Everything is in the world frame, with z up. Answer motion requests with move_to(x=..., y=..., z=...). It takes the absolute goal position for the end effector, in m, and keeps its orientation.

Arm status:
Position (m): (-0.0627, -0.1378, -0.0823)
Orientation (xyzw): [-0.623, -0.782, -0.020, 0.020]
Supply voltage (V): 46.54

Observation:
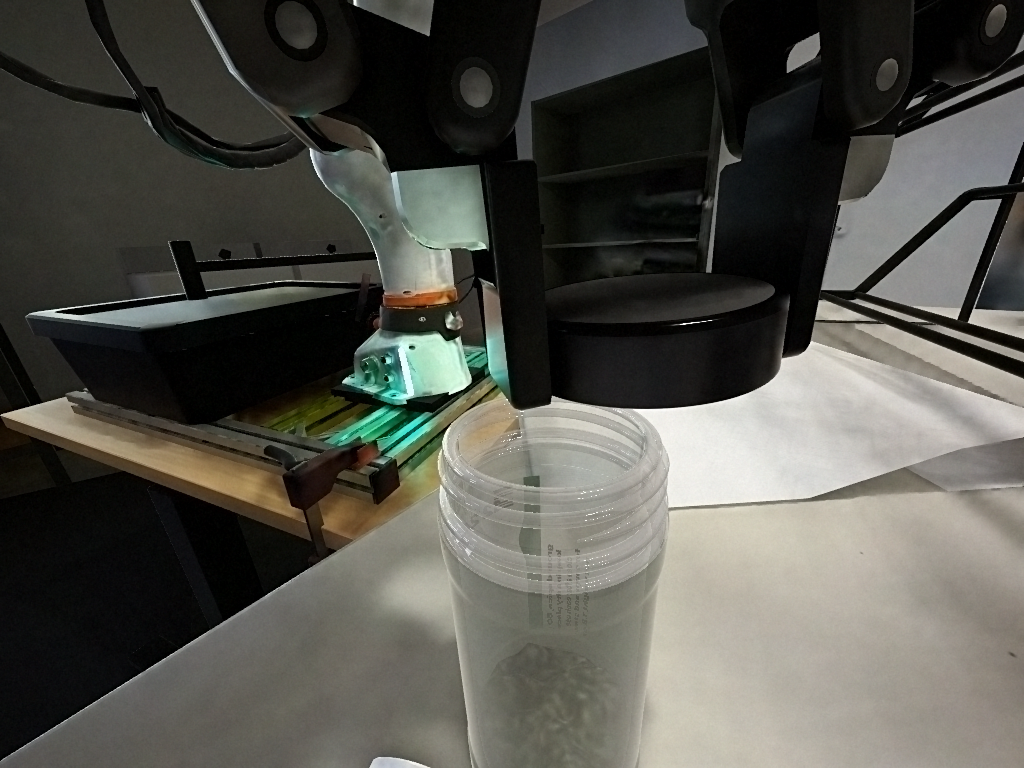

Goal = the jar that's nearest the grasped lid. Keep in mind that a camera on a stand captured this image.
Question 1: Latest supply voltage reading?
46.54 V

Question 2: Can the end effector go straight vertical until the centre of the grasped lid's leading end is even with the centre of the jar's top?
move_to(x=-0.0627, y=-0.1378, z=-0.0943)

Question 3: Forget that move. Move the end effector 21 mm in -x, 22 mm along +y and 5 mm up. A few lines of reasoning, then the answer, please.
Now at (-0.0627, -0.1378, -0.0823)
Move by (-0.0210, 0.0220, 0.0050)
x: -0.0627 - 0.0210 = -0.0837
y: -0.1378 + 0.0220 = -0.1158
z: -0.0823 + 0.0050 = -0.0773
So: move_to(x=-0.0837, y=-0.1158, z=-0.0773)
